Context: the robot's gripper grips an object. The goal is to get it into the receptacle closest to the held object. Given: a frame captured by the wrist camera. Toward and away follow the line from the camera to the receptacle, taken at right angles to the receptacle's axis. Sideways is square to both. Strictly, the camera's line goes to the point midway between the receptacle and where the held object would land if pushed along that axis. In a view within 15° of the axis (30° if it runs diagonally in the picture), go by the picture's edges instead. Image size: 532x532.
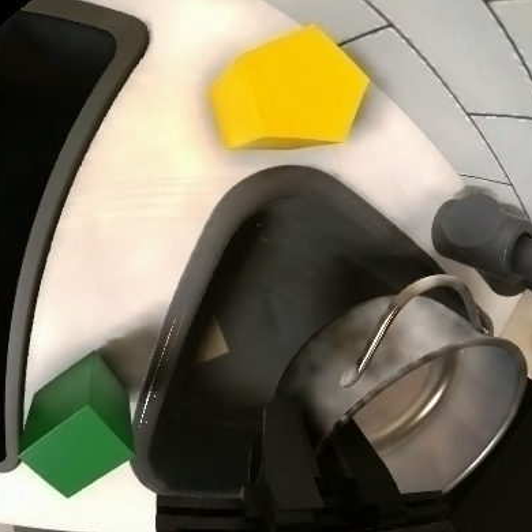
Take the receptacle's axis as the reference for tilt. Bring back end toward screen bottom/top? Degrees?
Toward screen top, 8.3°
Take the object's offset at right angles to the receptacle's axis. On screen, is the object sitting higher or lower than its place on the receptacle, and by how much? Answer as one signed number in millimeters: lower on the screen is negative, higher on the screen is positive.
+8 mm
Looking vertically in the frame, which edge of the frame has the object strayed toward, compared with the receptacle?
The top edge
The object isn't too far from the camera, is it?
No, it isn't.
